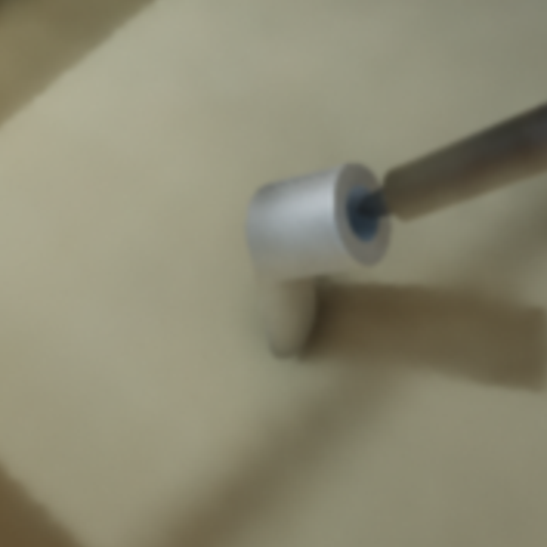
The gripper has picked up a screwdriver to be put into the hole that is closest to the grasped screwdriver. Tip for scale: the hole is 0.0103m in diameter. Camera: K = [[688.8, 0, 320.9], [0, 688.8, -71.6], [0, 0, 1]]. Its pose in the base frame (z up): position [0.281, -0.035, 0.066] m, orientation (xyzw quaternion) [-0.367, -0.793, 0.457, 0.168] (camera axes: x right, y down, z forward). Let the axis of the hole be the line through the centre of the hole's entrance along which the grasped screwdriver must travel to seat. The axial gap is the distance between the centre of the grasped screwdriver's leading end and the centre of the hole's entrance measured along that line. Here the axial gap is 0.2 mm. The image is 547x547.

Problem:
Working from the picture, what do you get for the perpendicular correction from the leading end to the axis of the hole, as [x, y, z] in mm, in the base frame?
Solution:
[-1.1, 0.4, -1.3]
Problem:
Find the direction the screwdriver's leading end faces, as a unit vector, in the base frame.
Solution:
[0.30, -0.66, -0.69]
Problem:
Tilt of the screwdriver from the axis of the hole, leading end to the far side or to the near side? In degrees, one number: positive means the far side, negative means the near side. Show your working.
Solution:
If it were straight, the screwdriver would be seen about 54° from end-on
It's seen about 46° from end-on
Its back end leans 54 - 46 = 8° to the near side, so its leading end points to the far side
=> +8
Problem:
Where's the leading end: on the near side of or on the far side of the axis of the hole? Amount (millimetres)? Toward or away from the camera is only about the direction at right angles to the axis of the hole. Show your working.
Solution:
Leading end at (358, 211), hole at (363, 212)
Gap along the axis ≈ 0.2 mm
Pushed straight in, it lands at (357, 211)
Its miss has a component of 5.0 px to the near side
Scale that way ≈ 3.07 px/mm
Offset = 5.0 / 3.07 = 1.6 mm
=> near side, 1.6 mm
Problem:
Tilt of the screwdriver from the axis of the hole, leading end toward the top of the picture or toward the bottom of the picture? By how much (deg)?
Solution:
down, 6 degrees
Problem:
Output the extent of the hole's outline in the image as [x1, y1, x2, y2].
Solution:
[346, 184, 378, 242]
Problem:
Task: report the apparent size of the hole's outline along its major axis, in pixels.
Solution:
58 px
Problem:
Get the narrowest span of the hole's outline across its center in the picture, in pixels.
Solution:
31 px
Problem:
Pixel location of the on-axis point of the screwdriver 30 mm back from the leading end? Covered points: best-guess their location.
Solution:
(481, 163)
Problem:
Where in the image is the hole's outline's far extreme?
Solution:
(377, 209)
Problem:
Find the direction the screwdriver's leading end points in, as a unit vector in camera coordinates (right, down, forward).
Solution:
[-0.64, 0.50, 0.58]
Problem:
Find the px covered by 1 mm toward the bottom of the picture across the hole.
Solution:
5.7
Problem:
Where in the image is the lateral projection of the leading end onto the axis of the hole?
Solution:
(363, 212)
